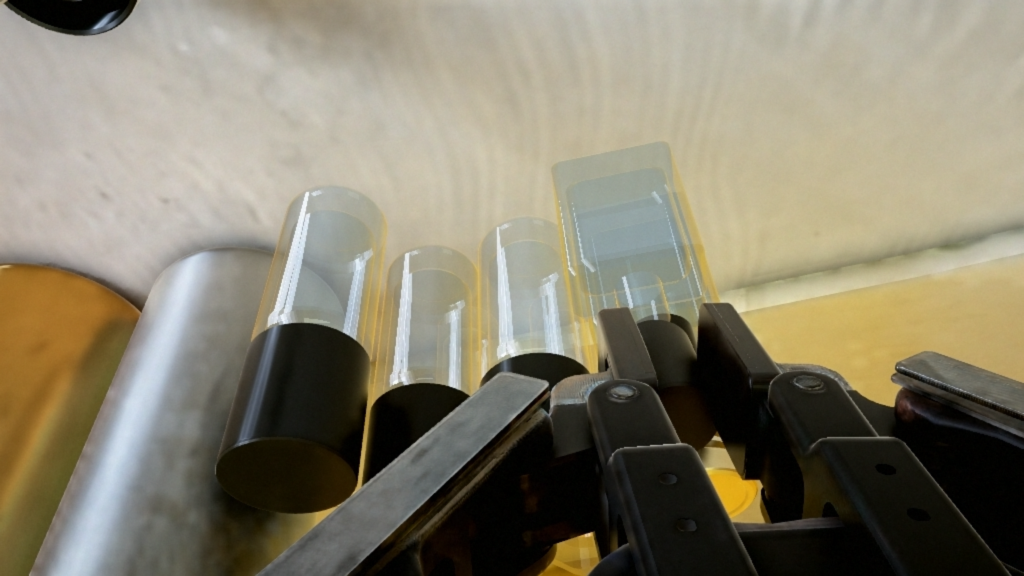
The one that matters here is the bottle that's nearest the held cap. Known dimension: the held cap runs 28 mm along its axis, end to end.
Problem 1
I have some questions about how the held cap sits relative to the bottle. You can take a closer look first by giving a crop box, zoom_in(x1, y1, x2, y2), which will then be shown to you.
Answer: zoom_in(520, 250, 750, 480)
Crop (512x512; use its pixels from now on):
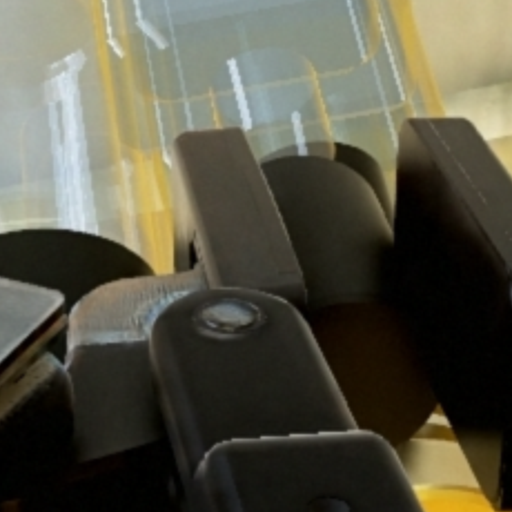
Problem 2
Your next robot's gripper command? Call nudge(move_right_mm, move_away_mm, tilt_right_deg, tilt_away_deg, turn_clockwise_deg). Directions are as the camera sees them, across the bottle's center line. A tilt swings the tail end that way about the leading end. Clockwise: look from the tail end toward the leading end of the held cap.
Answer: nudge(0.2, -2.4, -4, 17, 0)
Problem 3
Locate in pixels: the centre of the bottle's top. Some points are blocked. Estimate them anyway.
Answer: (279, 158)
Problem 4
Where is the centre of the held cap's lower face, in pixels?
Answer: (294, 232)
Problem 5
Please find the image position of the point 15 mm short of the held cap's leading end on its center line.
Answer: (321, 310)
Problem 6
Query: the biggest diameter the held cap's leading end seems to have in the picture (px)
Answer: 178
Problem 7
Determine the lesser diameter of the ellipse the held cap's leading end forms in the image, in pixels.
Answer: 147
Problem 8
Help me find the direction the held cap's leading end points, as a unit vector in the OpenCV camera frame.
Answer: [-0.02, -0.45, 0.89]
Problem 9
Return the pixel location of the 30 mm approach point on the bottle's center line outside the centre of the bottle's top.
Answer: (329, 378)
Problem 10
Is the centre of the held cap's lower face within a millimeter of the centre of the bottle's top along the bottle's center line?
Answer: no
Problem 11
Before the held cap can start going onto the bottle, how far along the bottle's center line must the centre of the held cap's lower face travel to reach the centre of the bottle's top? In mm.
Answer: 8.8 mm
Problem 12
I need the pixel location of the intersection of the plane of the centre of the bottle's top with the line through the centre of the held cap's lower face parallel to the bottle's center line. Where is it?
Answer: (280, 172)
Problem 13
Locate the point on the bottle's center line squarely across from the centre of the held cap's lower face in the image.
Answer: (292, 217)
